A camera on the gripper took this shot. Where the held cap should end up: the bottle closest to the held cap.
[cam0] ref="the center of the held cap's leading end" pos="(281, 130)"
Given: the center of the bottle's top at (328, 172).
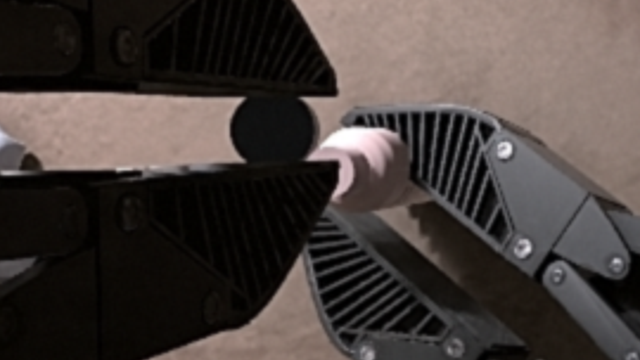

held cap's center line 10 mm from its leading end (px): (275, 130)
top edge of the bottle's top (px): (328, 146)
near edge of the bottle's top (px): (354, 171)
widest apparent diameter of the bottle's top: 52 px
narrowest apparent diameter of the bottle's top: 49 px
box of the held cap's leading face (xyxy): [241, 93, 320, 168]
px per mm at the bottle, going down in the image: 4.5
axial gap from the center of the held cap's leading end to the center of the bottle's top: 0.0211 m
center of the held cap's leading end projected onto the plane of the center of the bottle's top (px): (321, 132)
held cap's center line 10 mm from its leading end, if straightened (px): (259, 129)
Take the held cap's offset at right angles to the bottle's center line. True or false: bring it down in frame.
True
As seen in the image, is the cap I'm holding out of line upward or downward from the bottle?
upward
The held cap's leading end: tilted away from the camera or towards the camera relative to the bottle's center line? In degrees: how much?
17° away
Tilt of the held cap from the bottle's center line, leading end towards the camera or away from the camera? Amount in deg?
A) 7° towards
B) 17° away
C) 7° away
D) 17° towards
B
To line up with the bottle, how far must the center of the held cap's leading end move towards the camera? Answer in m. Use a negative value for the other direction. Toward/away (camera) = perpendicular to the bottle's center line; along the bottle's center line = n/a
0.0015
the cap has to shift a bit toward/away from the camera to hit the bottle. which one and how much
toward, 1.5 mm
